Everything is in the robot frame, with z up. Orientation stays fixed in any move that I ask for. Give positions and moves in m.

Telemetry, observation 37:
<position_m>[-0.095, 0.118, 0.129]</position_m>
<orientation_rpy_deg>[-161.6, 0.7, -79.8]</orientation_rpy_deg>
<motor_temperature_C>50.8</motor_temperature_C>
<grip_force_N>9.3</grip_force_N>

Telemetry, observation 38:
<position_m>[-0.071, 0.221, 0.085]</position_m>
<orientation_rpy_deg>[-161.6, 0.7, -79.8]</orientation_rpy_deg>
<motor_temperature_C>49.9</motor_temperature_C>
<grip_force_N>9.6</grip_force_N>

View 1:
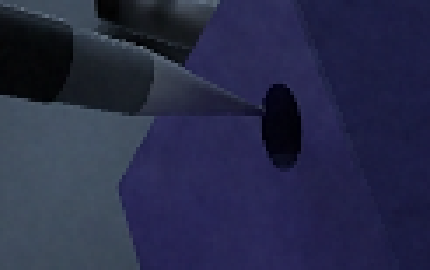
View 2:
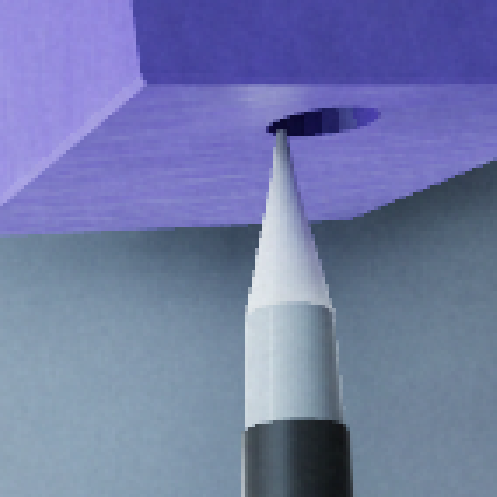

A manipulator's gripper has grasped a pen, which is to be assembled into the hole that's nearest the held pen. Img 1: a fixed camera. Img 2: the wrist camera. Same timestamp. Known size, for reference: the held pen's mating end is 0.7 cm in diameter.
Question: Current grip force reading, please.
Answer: 9.6 N
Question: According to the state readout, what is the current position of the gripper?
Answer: [-0.071, 0.221, 0.085]
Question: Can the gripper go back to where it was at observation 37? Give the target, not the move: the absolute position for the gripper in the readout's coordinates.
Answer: [-0.095, 0.118, 0.129]
